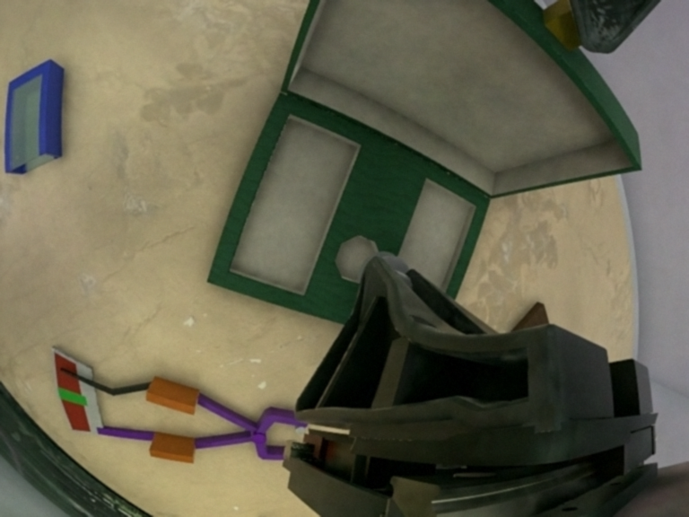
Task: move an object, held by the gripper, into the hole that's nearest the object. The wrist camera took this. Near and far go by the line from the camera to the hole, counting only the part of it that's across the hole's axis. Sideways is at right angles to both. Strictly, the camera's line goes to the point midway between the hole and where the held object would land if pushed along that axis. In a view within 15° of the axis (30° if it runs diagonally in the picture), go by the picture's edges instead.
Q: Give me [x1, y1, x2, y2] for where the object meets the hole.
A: [320, 190, 430, 300]
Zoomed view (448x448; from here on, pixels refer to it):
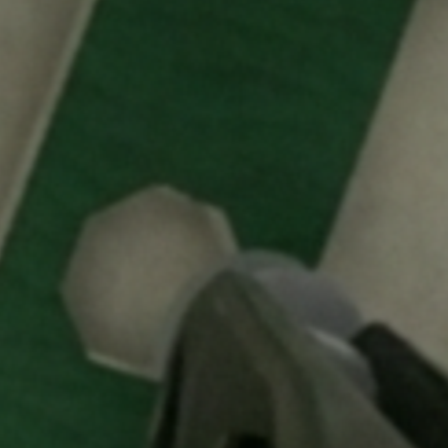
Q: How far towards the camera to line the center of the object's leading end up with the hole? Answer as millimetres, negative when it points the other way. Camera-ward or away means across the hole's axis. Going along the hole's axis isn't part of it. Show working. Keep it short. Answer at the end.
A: Leading end at [247, 344], hole at [158, 285]
Gap along the axis ≈ 30.8 mm
Pushed straight in, it lands at [173, 303]
Its miss has a component of 21.7 px further from the camera
Scale that way ≈ 5.94 px/mm
Offset = 21.7 / 5.94 = 3.7 mm
Answer: 3.7
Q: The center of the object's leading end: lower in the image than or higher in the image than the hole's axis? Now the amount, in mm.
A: 1.4 mm lower
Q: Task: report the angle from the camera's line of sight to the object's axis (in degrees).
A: 24
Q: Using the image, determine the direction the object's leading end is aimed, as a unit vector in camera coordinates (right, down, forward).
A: [-0.20, -0.22, 0.96]
